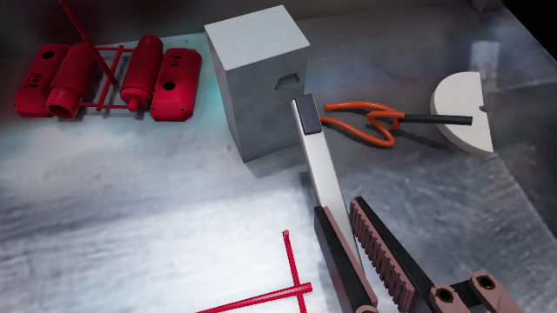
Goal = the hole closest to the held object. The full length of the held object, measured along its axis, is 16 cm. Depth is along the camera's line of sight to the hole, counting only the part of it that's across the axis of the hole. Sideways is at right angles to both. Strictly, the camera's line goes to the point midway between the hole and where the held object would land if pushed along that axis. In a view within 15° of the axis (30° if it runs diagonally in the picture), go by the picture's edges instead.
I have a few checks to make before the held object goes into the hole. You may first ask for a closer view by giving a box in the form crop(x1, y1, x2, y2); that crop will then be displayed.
crop(240, 20, 390, 170)
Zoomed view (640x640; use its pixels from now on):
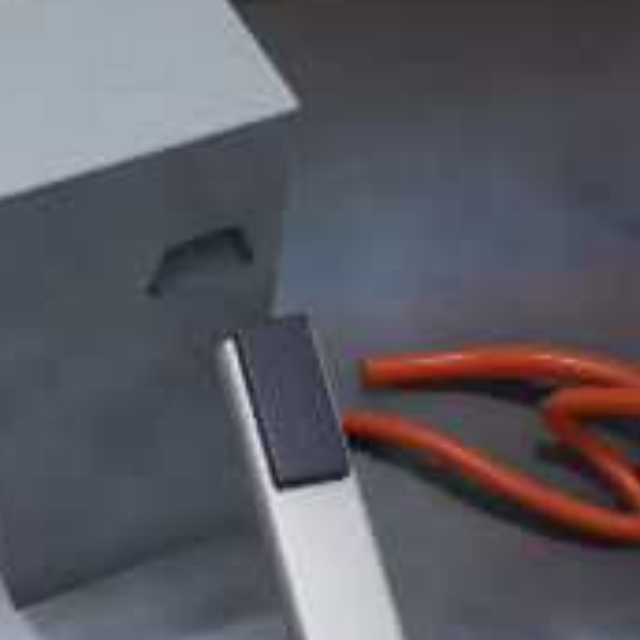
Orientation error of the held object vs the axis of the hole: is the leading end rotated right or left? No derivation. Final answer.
Right
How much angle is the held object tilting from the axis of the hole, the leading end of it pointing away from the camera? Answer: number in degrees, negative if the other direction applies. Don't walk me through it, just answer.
-5
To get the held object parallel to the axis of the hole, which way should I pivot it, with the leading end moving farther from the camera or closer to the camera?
Farther
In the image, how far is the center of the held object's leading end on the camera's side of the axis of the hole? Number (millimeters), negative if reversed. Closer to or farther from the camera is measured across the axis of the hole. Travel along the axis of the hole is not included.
-5
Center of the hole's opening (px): (201, 261)
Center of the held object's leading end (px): (263, 331)
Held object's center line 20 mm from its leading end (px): (295, 443)
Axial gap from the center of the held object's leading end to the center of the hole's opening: 14 mm
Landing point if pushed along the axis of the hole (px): (226, 270)
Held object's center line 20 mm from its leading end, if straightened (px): (320, 426)
